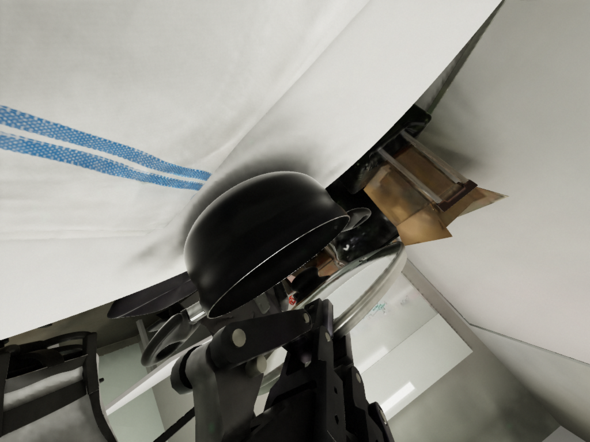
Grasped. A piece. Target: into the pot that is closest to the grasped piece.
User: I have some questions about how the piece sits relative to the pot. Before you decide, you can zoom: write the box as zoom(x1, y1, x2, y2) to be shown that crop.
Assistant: zoom(50, 70, 390, 410)
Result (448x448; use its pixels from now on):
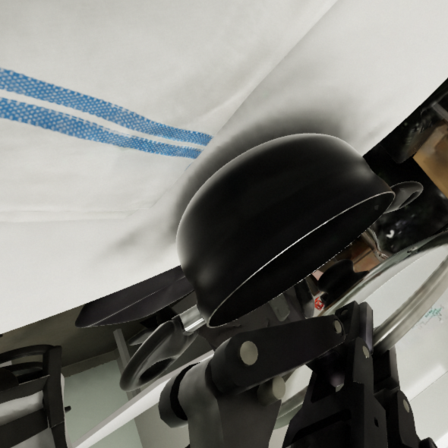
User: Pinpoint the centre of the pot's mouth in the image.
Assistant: (312, 259)
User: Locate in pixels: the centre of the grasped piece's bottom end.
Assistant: (329, 267)
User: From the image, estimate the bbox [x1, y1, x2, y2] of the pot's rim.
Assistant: [208, 192, 393, 325]
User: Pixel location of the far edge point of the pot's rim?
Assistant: (319, 267)
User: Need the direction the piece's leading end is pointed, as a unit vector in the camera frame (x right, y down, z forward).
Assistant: [-0.61, -0.73, 0.31]
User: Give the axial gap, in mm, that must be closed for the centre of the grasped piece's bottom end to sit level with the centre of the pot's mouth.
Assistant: 21.1 mm
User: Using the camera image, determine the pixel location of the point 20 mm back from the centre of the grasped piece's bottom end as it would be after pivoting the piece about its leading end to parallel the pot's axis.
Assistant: (340, 283)
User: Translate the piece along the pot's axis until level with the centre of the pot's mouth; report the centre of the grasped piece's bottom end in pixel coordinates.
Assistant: (318, 251)
